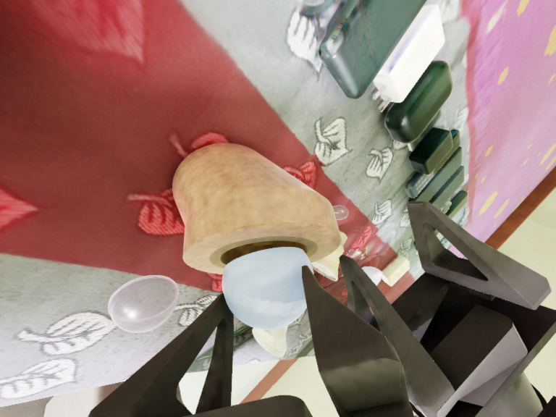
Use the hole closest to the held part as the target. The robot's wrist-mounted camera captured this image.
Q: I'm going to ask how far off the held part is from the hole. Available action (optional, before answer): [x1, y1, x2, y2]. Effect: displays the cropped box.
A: [160, 220, 340, 400]
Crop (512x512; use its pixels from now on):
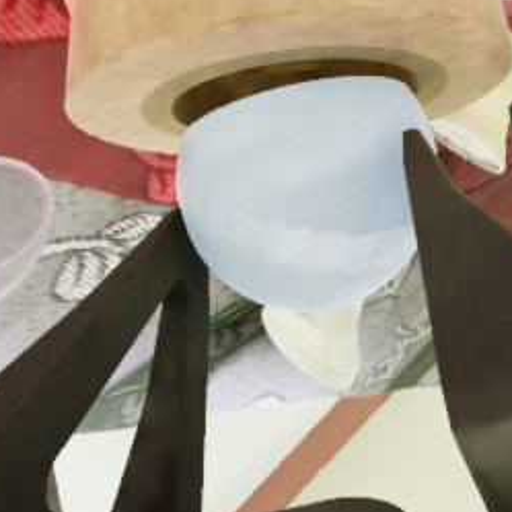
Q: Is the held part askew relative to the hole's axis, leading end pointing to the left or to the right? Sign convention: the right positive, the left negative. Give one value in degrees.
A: -5.5
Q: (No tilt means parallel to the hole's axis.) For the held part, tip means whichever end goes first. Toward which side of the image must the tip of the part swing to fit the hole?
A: Right
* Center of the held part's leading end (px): (299, 118)
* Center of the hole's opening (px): (298, 102)
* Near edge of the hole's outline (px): (294, 59)
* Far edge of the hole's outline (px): (301, 133)
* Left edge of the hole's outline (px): (173, 117)
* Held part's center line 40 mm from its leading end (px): (334, 296)
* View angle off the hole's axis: 73.4 deg
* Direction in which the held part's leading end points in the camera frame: [-0.22, -0.86, 0.46]
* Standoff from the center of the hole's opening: 0.42 cm
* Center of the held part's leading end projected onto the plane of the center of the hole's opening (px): (297, 102)
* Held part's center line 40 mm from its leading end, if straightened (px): (317, 299)
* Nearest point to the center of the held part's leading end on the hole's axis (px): (300, 119)
